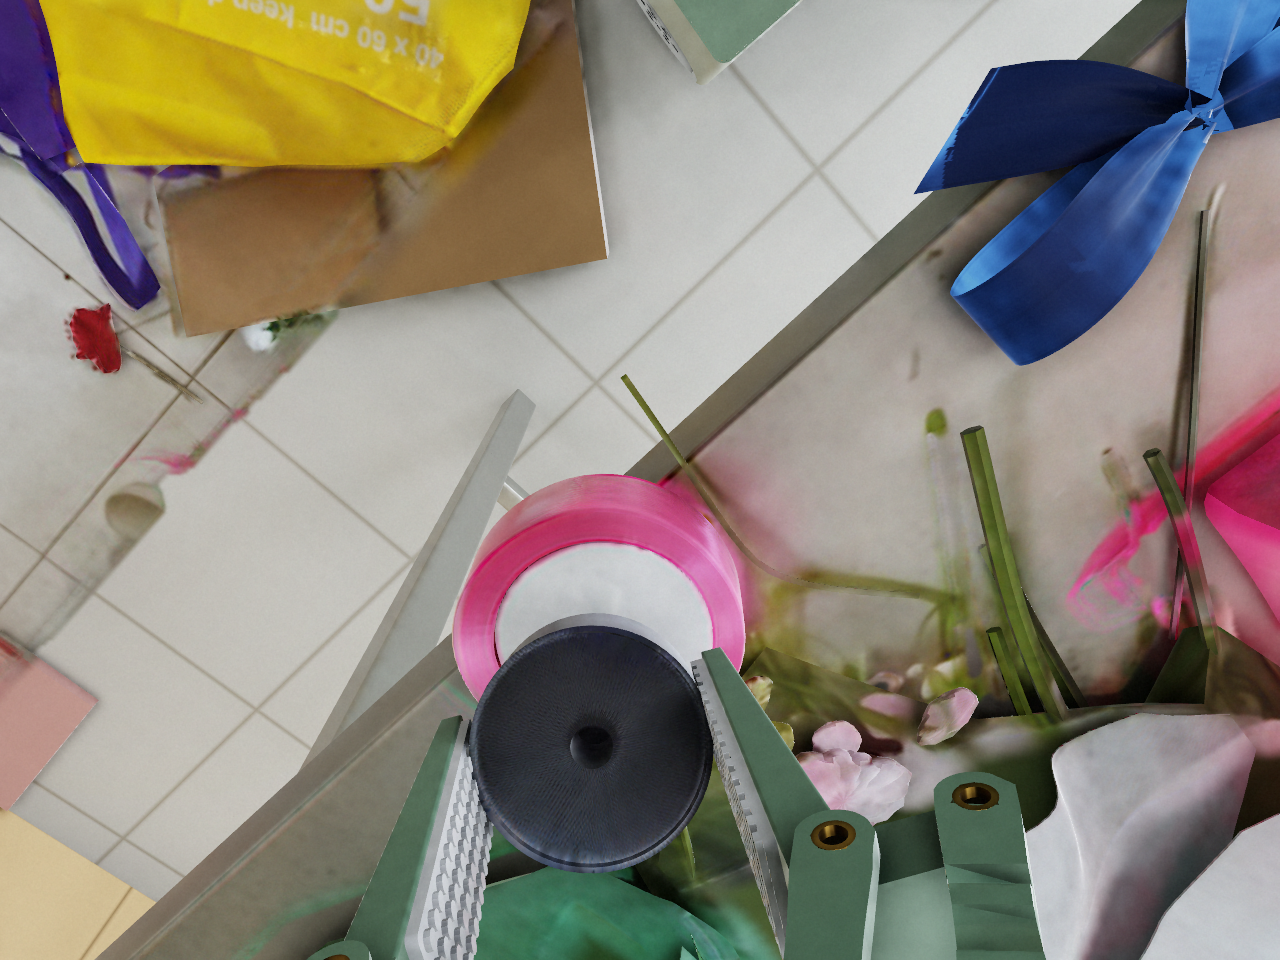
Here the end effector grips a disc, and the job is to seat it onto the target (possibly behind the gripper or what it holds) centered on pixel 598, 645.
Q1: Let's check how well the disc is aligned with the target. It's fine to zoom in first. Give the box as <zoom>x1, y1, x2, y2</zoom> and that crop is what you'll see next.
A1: <zoom>320, 340, 940, 960</zoom>
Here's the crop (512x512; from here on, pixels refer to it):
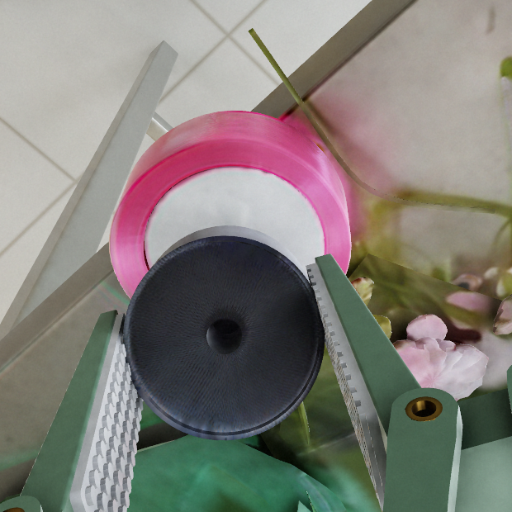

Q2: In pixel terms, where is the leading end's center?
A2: [227, 315]

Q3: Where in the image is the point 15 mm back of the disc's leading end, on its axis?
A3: [225, 328]

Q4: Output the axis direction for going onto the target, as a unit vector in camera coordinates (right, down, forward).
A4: [0.00, -0.37, 0.93]

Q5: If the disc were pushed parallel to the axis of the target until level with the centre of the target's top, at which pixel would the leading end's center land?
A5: [232, 253]

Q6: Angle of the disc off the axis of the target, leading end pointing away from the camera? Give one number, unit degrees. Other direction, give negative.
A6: 24.8

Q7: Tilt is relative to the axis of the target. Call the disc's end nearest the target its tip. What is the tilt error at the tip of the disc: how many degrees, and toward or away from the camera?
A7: 24.8° away from the camera

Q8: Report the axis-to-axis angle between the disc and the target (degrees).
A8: 24.8°
